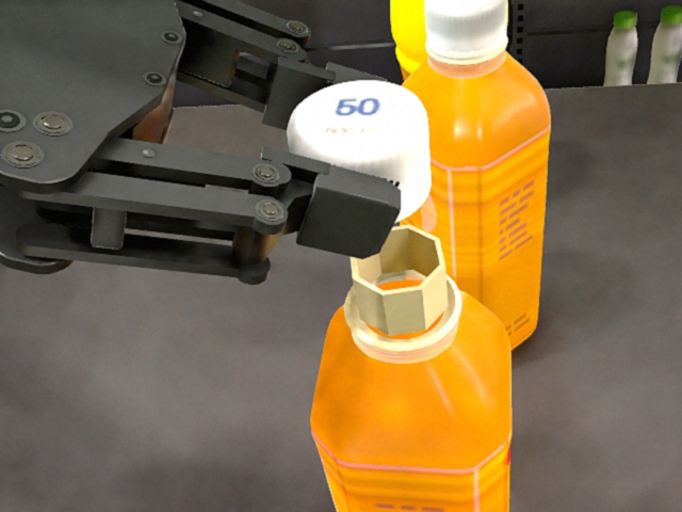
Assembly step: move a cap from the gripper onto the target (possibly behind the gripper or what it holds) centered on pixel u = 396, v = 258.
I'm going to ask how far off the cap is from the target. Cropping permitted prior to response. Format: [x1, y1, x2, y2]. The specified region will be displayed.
[190, 0, 520, 330]
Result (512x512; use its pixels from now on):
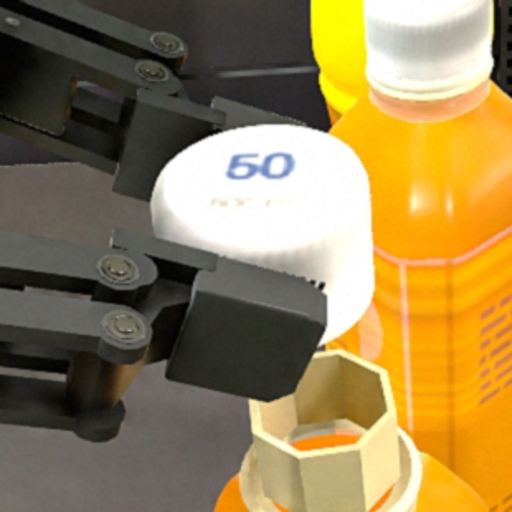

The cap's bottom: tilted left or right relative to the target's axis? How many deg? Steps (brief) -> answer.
Bottom at (270, 289)
20 mm back along its center line: (257, 182)
If it were straight, that would be at (254, 183)
The difference has a component of 3.4 px right
At about 6.89 px/mm, that's 3.4 / 6.89 = 0.5 mm
Its top leans asin(0.5 / 20) = 1° that way, so its bottom points left
=> left, 1 deg

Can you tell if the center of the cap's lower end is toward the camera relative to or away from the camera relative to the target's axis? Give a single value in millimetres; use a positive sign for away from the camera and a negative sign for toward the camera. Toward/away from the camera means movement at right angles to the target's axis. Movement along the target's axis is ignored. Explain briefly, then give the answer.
Bottom at (270, 289), target at (320, 401)
Gap along the axis ≈ 26.2 mm
Pushed straight on, it lands at (289, 404)
Its miss has a component of 1.4 px away from the camera
Scale that way ≈ 4.14 px/mm
Offset = 1.4 / 4.14 = 0.3 mm
=> +0.3

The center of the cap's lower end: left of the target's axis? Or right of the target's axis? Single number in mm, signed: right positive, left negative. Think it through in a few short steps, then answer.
Bottom at (270, 289), target at (320, 401)
Gap along the axis ≈ 26.2 mm
Pushed straight on, it lands at (289, 404)
Its miss has a component of 31.8 px left
Scale that way ≈ 5.79 px/mm
Offset = 31.8 / 5.79 = 5.5 mm
=> -5.5
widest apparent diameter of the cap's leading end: 206 px
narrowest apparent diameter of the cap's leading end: 130 px
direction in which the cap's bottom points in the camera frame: [0.12, 0.71, 0.70]
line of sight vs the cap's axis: 51 deg
